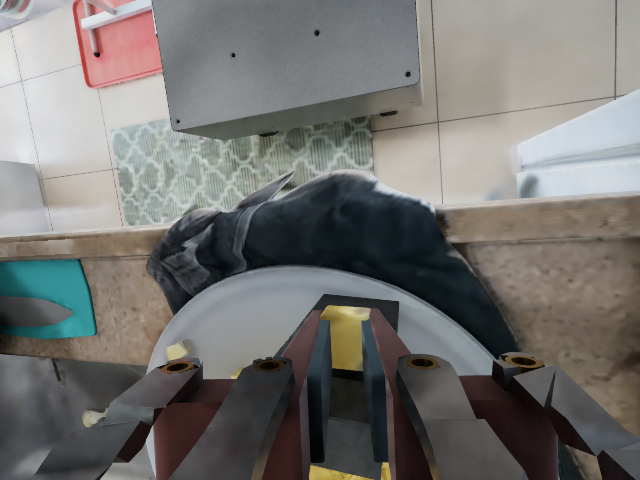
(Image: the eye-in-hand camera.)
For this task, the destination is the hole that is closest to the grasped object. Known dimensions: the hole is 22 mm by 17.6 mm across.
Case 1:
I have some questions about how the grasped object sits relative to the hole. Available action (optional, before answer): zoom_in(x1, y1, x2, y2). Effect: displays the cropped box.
zoom_in(270, 280, 460, 470)
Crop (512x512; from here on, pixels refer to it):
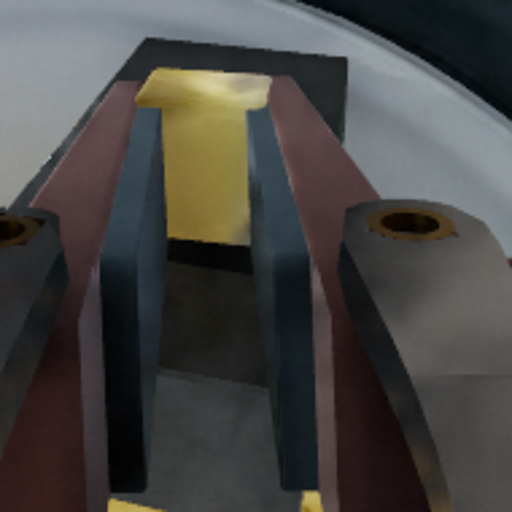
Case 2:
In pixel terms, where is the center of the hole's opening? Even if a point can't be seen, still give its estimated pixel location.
(206, 234)
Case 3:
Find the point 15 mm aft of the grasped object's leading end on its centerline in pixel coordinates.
(205, 117)
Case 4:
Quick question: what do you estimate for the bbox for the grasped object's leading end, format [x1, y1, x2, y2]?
[133, 192, 273, 251]
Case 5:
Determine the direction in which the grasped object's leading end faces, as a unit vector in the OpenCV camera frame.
[0.02, 0.99, 0.14]
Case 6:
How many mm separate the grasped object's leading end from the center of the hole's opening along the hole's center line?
8.5 mm
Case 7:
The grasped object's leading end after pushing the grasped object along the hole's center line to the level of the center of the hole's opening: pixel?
(204, 275)
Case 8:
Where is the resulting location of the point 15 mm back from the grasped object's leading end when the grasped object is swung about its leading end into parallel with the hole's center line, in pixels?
(208, 118)
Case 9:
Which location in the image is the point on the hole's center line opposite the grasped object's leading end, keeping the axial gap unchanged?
(207, 182)
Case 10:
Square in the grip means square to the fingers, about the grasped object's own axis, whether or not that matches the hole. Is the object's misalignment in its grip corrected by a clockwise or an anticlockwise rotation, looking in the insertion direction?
Anticlockwise
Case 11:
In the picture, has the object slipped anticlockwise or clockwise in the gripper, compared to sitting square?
clockwise
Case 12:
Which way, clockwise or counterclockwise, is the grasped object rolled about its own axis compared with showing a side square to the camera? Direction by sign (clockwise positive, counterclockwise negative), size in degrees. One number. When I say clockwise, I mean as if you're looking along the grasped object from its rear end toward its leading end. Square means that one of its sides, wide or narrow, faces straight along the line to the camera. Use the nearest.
9
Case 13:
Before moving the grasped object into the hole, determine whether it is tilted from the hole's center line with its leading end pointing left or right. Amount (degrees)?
right, 2 degrees
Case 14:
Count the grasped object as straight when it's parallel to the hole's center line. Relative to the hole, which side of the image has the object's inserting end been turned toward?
Right
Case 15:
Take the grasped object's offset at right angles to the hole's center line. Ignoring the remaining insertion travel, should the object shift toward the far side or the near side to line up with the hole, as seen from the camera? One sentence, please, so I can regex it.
It should shift toward the far side.
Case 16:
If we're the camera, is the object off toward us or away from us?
toward us
